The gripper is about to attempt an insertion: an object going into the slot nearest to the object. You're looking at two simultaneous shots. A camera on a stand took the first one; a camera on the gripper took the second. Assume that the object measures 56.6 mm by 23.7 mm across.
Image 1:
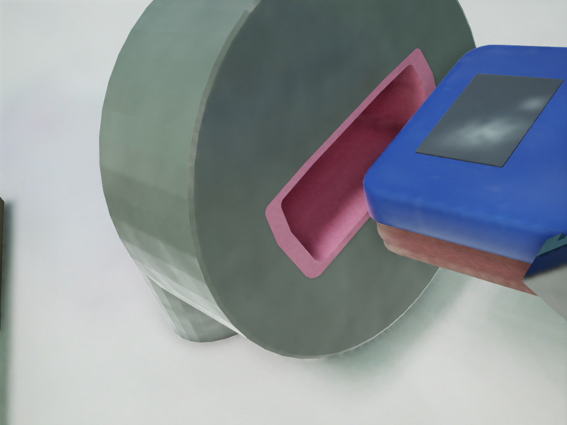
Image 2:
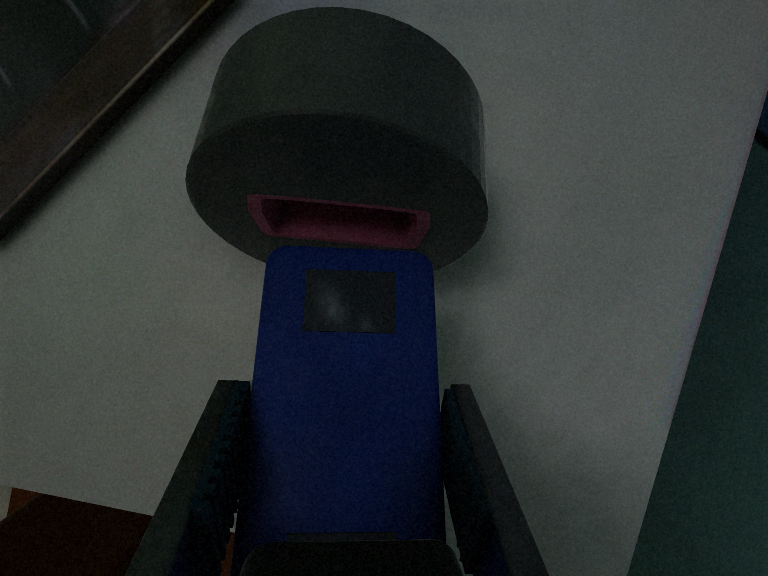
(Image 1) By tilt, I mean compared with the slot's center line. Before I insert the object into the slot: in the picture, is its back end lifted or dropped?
Lifted
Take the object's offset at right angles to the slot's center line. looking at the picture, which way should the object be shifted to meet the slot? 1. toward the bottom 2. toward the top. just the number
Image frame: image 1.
1
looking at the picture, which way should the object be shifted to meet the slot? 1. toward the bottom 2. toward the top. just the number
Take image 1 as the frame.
1
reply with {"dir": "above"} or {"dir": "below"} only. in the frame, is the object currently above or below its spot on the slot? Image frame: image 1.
{"dir": "above"}
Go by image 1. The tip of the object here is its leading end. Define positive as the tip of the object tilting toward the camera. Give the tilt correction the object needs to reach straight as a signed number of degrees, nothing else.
-4
